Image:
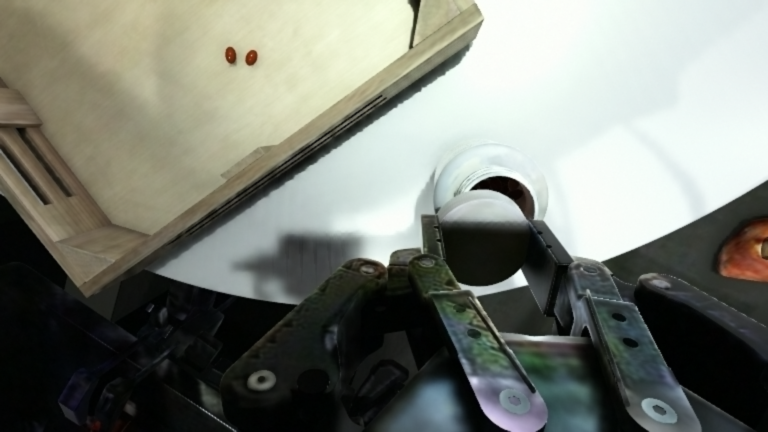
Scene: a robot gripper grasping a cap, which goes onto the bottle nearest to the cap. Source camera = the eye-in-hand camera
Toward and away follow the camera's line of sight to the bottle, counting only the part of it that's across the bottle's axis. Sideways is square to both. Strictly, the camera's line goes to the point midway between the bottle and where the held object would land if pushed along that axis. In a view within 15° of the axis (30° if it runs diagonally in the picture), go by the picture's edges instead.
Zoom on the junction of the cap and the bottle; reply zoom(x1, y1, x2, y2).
zoom(370, 110, 570, 310)
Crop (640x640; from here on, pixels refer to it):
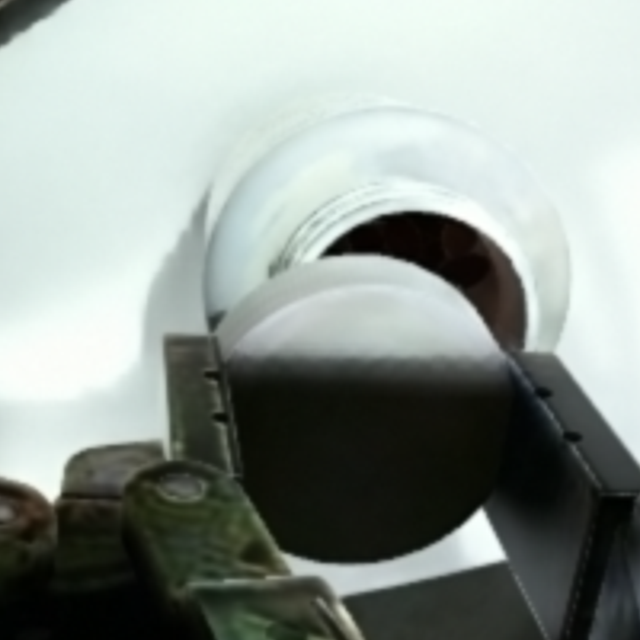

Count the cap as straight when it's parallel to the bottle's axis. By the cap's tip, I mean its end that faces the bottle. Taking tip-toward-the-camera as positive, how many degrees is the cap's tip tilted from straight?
11 degrees

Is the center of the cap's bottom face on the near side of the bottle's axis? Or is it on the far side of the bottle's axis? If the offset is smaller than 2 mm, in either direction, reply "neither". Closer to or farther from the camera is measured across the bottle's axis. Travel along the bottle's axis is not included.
far side

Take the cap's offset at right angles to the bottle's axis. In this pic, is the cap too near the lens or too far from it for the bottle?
Too far
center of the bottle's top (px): (409, 324)
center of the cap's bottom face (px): (344, 395)
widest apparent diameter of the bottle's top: 262 px
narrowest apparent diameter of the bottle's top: 244 px
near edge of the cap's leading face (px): (276, 273)
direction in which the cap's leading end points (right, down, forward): [0.04, -0.40, 0.92]
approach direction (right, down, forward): [0.12, -0.23, 0.97]
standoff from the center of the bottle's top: 7.1 mm
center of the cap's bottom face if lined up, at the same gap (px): (417, 336)
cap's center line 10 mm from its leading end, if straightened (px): (352, 417)
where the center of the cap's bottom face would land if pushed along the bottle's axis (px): (339, 382)
